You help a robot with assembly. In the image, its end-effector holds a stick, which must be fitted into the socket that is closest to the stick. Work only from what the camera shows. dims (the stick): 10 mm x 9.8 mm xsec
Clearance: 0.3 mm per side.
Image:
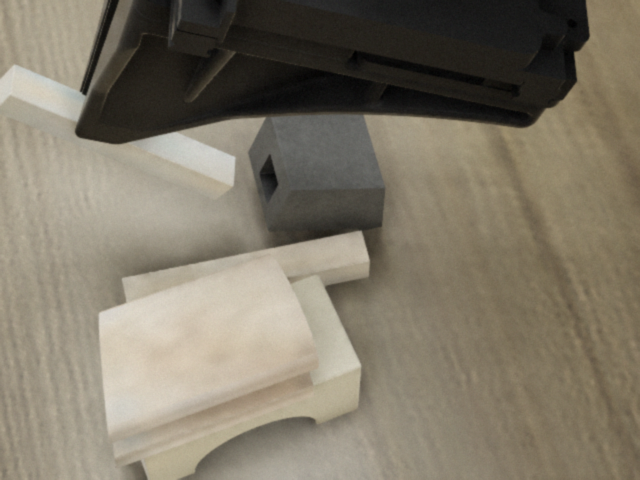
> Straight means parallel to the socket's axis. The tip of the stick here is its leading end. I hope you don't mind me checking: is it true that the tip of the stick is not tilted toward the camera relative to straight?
Yes
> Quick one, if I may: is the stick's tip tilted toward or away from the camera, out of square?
Away
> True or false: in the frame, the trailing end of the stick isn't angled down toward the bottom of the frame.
True
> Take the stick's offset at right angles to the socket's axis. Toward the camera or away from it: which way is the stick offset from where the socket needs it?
Away
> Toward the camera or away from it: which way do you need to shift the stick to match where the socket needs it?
Toward
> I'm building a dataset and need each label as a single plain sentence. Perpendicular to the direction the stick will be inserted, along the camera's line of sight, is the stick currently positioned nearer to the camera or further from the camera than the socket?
It is positioned further from the camera.
